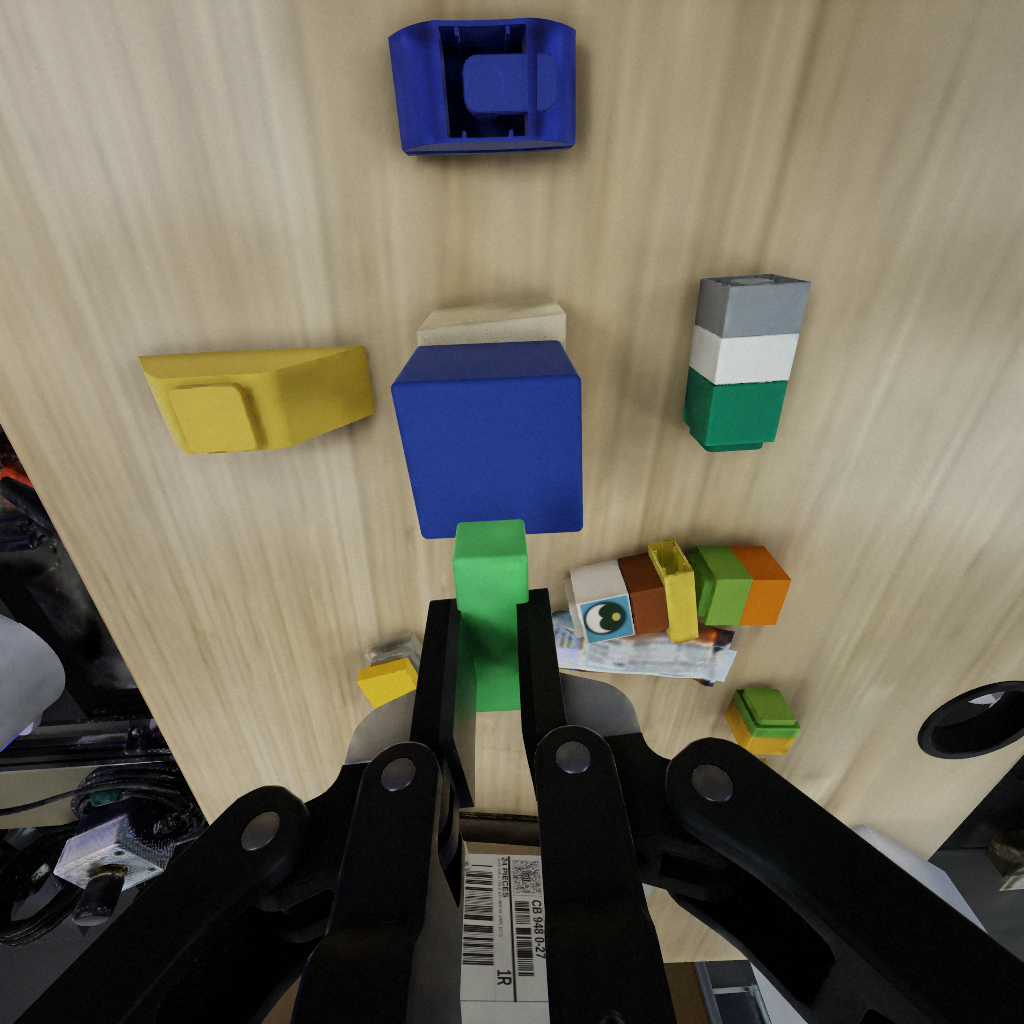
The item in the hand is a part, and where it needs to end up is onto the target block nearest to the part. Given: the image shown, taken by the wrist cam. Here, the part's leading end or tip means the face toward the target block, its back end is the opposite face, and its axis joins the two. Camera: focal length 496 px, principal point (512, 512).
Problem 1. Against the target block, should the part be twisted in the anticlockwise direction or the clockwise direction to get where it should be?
anticlockwise
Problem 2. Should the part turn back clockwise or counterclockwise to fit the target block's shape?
counterclockwise
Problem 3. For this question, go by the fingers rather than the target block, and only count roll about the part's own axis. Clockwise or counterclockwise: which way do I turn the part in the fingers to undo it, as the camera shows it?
counterclockwise
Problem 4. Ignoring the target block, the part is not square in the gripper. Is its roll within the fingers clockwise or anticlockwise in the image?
Clockwise
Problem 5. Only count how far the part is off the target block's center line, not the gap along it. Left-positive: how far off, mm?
0.6 mm
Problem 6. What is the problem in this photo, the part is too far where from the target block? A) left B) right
A
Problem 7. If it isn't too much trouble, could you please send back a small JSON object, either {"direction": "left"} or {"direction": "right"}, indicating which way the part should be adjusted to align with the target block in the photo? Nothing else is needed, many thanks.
{"direction": "right"}
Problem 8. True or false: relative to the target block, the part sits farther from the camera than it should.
True
